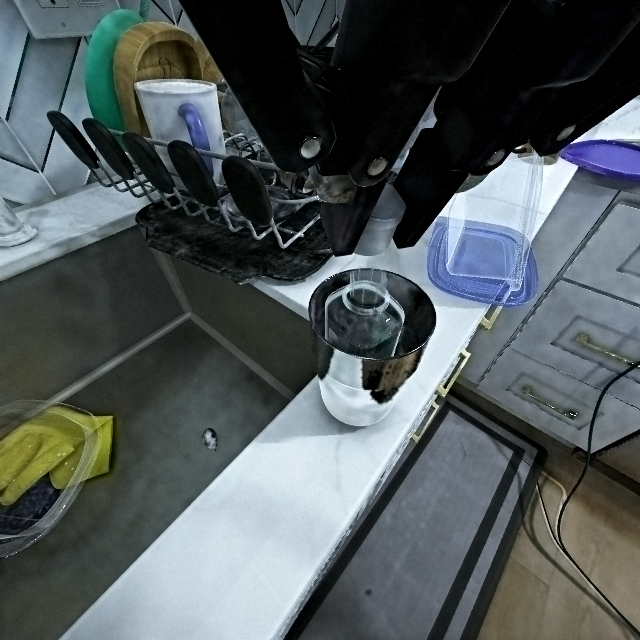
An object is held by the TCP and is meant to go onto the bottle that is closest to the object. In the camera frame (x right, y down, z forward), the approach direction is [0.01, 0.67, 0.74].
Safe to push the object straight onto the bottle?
Not yet. Tilt the object's rear end 10° to the left and 10° away from the viewer, pivoting on its lower end. Move the object 4.7 mm to the right and 2.2 mm away from the viewer. Then guide it straight on.

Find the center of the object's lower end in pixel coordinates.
(363, 235)

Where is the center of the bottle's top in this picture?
(368, 276)

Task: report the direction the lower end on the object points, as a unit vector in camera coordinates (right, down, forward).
[-0.13, 0.51, 0.85]

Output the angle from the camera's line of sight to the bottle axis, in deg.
51°

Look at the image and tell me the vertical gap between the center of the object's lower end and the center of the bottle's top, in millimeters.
22.8 mm

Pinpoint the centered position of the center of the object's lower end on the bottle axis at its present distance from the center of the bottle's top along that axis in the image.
(374, 234)

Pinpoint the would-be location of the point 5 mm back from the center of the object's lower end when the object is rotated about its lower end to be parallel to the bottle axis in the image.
(364, 225)

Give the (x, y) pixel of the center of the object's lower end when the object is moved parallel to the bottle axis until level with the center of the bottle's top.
(358, 278)
